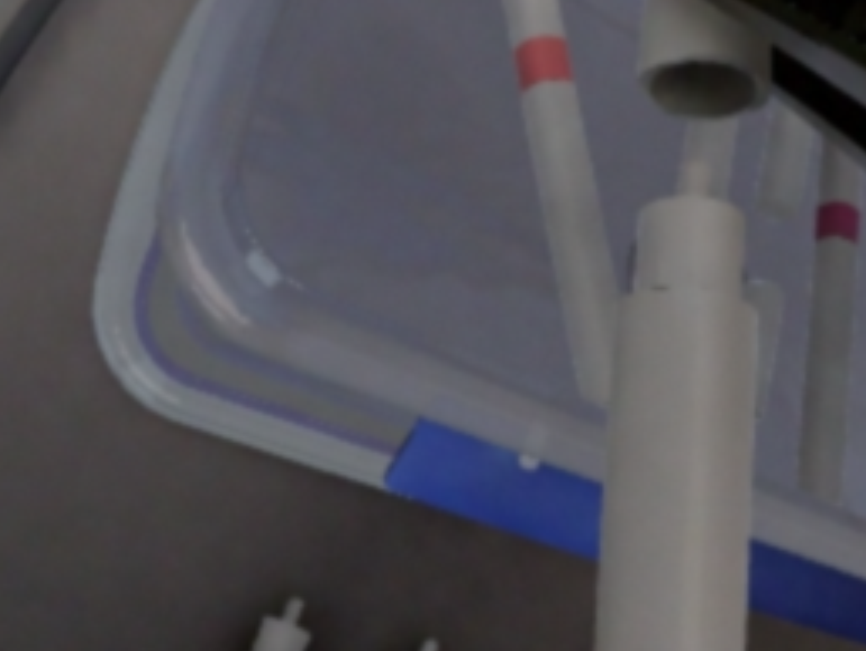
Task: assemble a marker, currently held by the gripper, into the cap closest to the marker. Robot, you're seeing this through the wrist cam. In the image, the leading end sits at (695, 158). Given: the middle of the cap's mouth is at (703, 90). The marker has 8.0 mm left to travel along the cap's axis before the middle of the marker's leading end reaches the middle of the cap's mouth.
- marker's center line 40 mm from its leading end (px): (673, 565)
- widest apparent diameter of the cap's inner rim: 108 px
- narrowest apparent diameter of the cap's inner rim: 55 px
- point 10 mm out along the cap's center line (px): (699, 175)
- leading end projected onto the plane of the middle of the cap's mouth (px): (699, 91)
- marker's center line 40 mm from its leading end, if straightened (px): (676, 563)
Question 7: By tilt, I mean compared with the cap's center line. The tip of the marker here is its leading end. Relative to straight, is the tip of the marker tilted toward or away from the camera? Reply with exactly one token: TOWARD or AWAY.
TOWARD
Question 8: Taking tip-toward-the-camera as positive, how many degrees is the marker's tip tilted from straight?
3 degrees
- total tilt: 3 degrees
